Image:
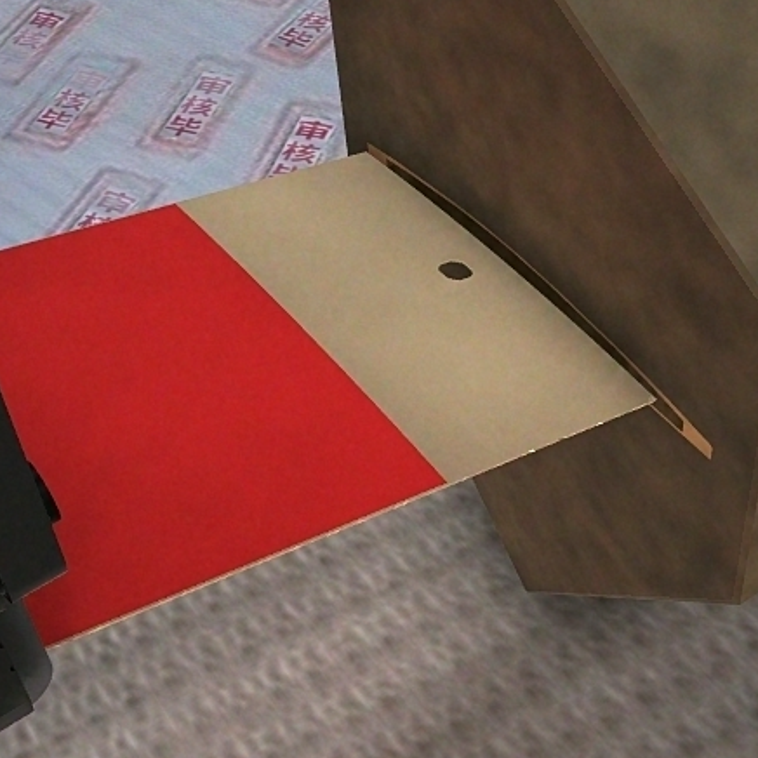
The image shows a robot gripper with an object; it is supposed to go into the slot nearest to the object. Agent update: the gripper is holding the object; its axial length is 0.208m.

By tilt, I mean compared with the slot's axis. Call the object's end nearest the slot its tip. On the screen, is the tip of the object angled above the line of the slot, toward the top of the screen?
No

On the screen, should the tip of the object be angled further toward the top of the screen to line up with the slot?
Yes

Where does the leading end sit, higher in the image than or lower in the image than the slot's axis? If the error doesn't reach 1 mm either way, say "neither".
Higher

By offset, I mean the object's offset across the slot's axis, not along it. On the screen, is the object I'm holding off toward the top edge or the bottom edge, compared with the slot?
top

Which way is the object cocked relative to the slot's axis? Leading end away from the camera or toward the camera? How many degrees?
Away, 11 degrees

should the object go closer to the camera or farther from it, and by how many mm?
farther from the camera, 4.6 mm
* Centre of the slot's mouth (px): [520, 273]
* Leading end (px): [500, 261]
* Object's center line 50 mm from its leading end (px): [212, 356]
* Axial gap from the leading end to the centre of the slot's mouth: 4.2 mm
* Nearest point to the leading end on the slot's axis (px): [498, 285]
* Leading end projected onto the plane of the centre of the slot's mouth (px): [522, 249]
